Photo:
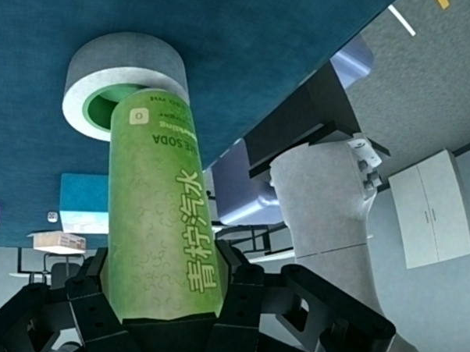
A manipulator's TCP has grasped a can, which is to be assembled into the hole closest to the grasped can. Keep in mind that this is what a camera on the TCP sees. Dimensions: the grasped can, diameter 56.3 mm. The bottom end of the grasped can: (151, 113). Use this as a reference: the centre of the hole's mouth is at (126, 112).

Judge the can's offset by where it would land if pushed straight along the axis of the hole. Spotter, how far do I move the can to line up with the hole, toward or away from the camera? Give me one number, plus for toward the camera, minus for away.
-7.2 mm
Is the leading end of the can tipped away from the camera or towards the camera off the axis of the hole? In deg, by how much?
away, 10°
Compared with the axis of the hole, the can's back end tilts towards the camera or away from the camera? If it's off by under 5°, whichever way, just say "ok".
towards
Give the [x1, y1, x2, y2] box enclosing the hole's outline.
[87, 87, 164, 131]
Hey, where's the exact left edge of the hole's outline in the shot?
(88, 114)
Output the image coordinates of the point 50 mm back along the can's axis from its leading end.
(155, 171)
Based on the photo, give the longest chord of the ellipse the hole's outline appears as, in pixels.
77 px
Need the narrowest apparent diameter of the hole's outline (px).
45 px
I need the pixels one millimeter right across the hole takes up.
1.3
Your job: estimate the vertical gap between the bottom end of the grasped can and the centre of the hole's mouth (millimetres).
7.2 mm
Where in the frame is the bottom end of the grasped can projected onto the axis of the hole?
(126, 119)
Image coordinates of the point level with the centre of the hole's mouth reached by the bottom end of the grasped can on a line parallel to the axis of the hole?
(150, 105)
